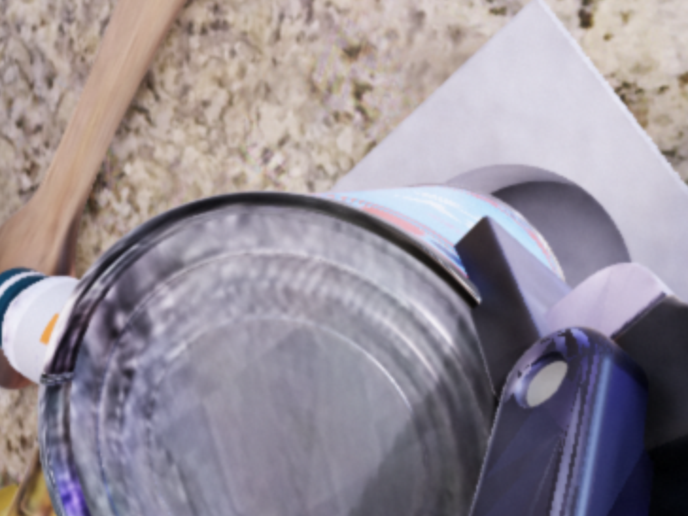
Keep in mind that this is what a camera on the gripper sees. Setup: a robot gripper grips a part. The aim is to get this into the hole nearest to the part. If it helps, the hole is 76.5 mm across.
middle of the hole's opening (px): (496, 299)
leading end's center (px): (432, 320)
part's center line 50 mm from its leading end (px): (386, 363)
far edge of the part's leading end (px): (307, 329)
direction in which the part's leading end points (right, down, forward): [0.26, -0.23, 0.94]
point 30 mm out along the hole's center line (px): (456, 299)
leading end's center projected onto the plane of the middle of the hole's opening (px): (453, 319)
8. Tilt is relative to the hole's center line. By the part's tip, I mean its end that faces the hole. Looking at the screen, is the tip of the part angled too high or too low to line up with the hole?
Too high
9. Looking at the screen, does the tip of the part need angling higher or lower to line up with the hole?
Lower
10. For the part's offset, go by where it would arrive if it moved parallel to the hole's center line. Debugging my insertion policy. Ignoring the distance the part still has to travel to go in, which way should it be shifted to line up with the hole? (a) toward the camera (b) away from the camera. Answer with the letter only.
a
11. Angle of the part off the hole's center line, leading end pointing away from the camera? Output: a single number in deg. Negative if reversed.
12
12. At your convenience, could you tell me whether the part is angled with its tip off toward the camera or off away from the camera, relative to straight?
Away
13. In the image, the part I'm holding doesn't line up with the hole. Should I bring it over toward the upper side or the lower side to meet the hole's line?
upper
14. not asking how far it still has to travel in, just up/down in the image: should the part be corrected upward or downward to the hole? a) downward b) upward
b
